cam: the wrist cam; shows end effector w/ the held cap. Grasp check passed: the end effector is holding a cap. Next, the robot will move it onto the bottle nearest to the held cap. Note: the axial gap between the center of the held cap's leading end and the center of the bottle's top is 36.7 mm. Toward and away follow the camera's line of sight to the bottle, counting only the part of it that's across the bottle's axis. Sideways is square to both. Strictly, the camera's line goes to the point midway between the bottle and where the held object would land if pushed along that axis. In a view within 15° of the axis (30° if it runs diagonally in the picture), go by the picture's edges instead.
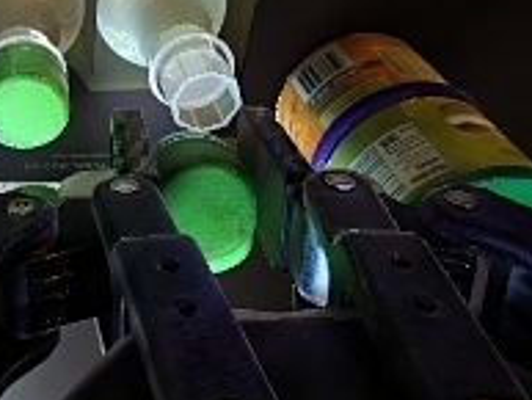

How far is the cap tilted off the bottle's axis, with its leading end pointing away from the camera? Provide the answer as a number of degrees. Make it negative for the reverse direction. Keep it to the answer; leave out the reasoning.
17
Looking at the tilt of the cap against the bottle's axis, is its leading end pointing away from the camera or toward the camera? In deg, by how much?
away, 17 degrees
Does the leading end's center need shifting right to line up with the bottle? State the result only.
yes
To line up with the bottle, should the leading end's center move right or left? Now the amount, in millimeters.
right, 11.9 mm
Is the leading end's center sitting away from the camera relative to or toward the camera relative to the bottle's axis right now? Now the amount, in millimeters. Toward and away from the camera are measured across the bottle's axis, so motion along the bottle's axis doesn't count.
toward, 6.3 mm
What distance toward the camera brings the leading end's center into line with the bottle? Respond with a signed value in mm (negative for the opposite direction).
-6.3
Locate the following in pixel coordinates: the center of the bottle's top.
(206, 102)
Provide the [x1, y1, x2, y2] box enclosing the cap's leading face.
[134, 130, 243, 232]
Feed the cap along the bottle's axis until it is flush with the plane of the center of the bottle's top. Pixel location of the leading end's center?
(159, 101)
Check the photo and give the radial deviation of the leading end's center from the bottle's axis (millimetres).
13.4 mm
